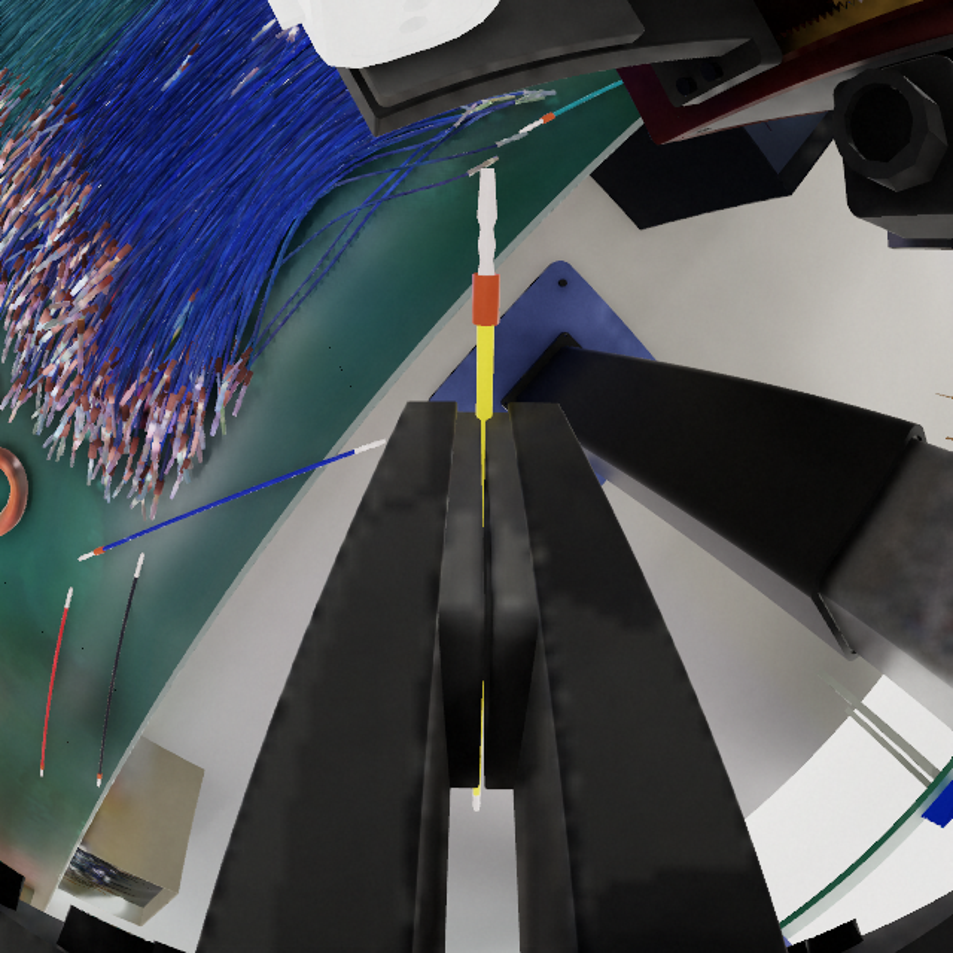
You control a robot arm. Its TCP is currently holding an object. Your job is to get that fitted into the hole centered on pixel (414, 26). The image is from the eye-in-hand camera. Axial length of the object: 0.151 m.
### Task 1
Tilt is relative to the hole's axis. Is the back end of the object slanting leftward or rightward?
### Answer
It slants leftward.

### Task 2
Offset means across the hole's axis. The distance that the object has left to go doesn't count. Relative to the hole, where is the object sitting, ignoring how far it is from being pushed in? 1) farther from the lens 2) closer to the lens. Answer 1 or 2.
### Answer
1

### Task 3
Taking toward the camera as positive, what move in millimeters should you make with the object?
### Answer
6.9 mm

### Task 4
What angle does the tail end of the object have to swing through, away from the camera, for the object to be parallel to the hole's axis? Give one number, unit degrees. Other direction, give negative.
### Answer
-5
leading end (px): (487, 168)
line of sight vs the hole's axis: 61°
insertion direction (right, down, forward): [-0.42, -0.83, -0.36]
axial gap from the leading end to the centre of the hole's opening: 16.2 mm
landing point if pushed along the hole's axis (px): (425, 51)
